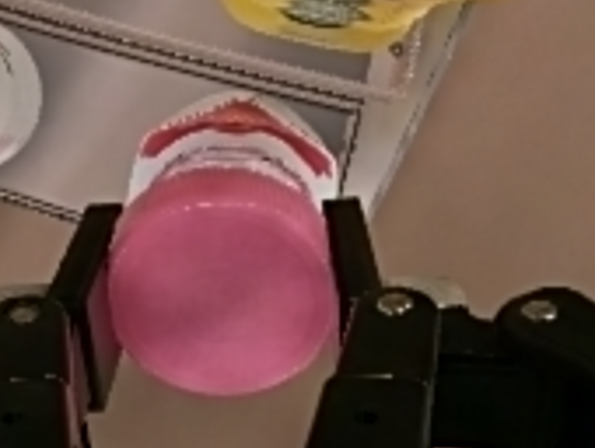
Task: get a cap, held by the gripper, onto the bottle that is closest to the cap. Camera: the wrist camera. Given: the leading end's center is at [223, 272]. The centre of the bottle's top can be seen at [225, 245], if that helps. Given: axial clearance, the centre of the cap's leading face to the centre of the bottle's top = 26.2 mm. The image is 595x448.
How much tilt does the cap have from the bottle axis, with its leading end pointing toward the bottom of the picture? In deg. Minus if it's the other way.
-15.8

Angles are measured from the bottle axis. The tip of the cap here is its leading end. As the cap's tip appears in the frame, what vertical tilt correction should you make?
Tip tilted down
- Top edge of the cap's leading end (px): [221, 165]
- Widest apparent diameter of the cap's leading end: 235 px
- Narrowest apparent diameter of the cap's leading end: 200 px
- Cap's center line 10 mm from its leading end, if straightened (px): [221, 284]
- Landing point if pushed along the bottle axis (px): [227, 247]
